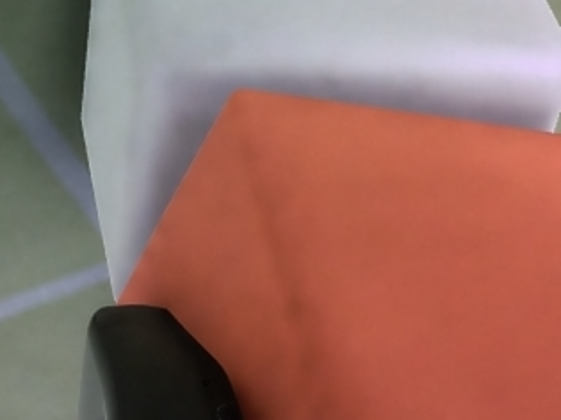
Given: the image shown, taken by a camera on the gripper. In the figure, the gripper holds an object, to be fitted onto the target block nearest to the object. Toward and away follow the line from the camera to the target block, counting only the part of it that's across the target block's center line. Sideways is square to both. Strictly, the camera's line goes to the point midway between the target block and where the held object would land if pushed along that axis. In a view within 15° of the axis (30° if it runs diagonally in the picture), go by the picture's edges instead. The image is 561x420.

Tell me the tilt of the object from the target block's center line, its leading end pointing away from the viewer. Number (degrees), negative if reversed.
-4.5
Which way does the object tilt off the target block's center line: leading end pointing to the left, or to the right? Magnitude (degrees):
1.0° right
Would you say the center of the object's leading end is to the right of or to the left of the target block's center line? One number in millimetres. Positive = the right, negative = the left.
0
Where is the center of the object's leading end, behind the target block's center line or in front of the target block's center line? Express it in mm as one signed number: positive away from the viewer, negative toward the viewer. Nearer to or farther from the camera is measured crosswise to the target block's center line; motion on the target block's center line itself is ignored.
0
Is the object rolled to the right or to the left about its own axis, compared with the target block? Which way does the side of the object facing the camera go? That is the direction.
Right
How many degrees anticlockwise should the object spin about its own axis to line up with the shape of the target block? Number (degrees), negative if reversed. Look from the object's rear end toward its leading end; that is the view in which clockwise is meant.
13.5
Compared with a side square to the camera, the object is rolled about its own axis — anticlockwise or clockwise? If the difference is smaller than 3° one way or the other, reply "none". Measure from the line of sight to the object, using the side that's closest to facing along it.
Clockwise
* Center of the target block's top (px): (336, 209)
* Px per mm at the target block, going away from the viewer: 8.2
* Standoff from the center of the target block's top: 6 mm
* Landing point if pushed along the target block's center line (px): (341, 205)
